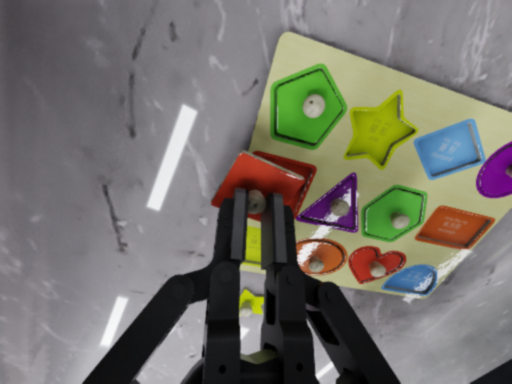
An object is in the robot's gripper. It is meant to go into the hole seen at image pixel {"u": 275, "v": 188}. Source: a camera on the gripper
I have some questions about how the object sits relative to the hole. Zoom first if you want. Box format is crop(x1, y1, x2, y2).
crop(200, 80, 400, 280)
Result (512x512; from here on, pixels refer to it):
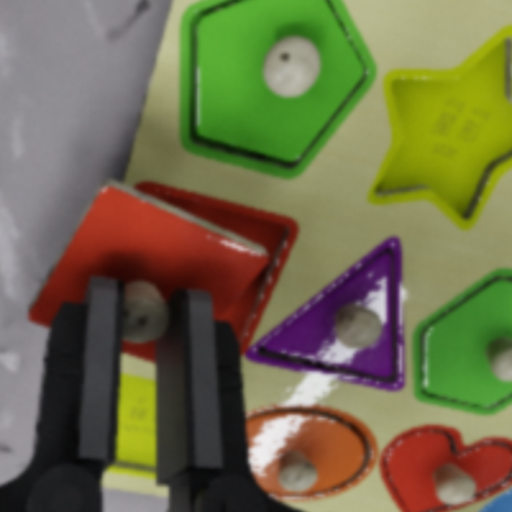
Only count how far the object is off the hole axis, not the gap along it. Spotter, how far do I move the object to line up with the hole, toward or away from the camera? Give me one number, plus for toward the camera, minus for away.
-16.9 mm
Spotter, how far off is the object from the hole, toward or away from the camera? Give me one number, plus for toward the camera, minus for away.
+16.9 mm
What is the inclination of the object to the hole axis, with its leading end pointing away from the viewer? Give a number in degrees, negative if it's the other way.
-12.6
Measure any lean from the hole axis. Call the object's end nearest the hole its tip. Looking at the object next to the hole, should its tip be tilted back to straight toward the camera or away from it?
Its tip should be tilted back away from the camera.
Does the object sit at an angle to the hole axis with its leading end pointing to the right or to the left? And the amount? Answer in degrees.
2.1° right
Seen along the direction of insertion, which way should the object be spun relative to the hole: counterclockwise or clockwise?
It should be spun counterclockwise.
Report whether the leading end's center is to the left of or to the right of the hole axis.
left
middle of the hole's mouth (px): (193, 277)
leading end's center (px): (143, 280)
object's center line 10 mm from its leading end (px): (146, 310)
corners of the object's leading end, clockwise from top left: (103, 174), (269, 248), (173, 361), (25, 310)
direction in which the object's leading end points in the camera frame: [-0.06, -0.65, 0.76]
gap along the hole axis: 28.0 mm
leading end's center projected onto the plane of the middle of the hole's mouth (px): (138, 233)
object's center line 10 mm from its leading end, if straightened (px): (146, 302)
